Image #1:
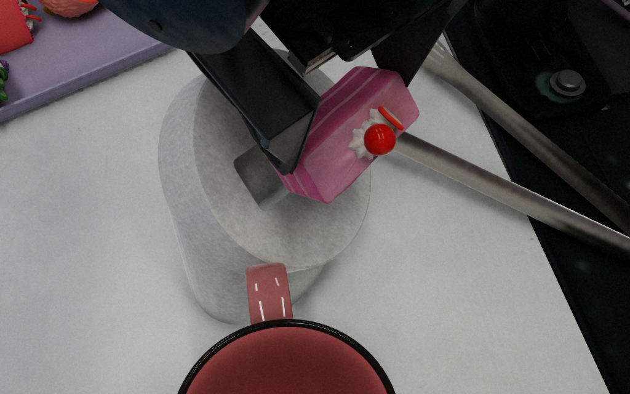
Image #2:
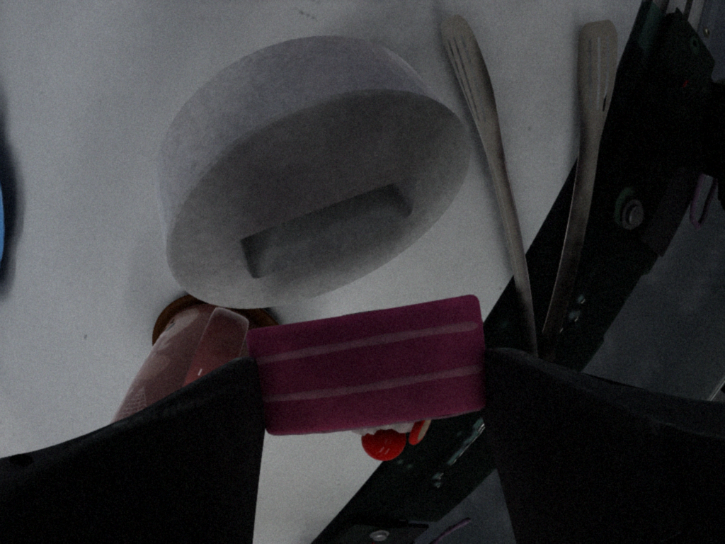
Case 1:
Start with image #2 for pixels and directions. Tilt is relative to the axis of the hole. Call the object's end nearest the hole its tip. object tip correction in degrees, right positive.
-18
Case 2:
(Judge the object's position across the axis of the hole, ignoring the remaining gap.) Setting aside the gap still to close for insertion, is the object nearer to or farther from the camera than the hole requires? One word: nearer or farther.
nearer
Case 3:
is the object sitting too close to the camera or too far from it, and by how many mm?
too close to the camera, 8.7 mm
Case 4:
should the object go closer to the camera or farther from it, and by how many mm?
farther from the camera, 8.7 mm
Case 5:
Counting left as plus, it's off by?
2.3 mm
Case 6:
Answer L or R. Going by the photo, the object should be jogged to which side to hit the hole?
R
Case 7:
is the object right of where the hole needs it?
no
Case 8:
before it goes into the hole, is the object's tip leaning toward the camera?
yes
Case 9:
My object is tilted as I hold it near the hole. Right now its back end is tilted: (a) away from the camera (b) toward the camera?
a
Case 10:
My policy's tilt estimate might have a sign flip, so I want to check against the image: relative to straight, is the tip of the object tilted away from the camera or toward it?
The tip is tilted toward the camera.
